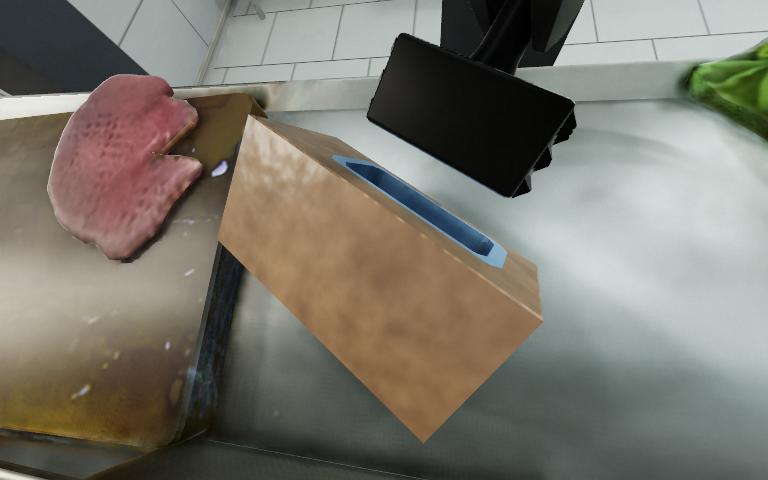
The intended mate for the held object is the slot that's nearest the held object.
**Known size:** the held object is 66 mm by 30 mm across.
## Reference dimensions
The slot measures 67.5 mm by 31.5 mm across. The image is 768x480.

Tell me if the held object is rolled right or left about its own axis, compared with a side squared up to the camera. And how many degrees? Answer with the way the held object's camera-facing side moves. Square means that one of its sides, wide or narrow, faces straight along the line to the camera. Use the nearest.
left, 18°

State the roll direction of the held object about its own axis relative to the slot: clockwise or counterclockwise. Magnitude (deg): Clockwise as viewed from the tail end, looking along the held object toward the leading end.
clockwise, 1°

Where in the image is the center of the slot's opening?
[419, 203]

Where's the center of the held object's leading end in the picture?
[441, 159]

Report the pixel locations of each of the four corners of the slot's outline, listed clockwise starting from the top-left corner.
[339, 160], [377, 166], [495, 243], [485, 259]

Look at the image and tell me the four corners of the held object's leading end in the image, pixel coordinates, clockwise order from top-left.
[361, 117], [396, 131], [517, 198], [510, 202]

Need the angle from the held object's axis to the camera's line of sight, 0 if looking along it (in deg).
86°

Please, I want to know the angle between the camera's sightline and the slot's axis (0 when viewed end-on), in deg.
77°

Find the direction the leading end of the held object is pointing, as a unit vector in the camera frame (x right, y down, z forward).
[-0.43, 0.81, 0.40]

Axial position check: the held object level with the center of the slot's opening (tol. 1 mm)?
no

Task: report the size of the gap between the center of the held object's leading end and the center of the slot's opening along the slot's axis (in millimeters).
19.3 mm

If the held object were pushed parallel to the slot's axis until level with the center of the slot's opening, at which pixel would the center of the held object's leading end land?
[416, 202]
